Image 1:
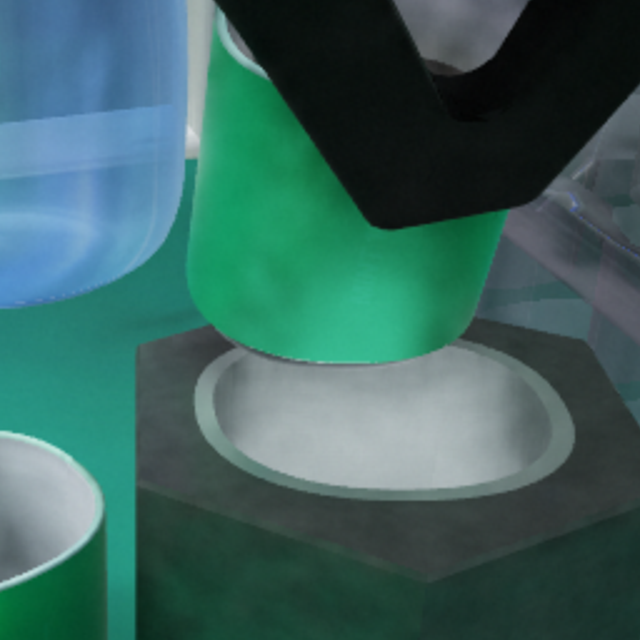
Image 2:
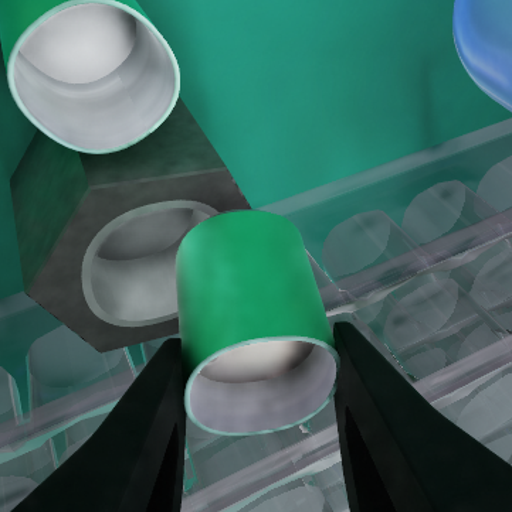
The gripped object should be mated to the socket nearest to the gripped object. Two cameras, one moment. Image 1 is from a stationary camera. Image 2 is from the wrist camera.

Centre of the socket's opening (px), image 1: (375,405)
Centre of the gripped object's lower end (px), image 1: (320,306)
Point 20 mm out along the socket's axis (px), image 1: (395,225)
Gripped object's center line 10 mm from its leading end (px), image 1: (336,236)
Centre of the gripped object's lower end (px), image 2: (237,248)
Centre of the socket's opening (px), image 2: (160,267)
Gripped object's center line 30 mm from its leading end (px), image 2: (258,363)
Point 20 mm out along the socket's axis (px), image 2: (187,335)
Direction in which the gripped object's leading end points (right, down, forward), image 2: [-0.17, -0.61, 0.77]
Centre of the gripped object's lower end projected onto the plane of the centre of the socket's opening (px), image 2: (232,240)
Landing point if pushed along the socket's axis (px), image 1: (319,328)
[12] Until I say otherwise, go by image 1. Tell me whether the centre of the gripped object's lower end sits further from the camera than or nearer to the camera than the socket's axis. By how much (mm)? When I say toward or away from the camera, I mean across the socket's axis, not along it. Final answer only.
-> Further, 16.1 mm
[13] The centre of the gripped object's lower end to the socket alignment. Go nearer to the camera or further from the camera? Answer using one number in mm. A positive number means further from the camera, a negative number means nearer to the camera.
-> -16.1
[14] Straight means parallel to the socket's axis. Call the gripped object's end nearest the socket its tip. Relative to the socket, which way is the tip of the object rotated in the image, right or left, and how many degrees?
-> Left, 6 degrees
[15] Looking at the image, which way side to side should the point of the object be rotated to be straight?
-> Right
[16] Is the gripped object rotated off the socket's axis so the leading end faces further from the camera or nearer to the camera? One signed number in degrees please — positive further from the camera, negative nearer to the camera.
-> 13
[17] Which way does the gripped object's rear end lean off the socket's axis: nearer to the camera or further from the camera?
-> Nearer
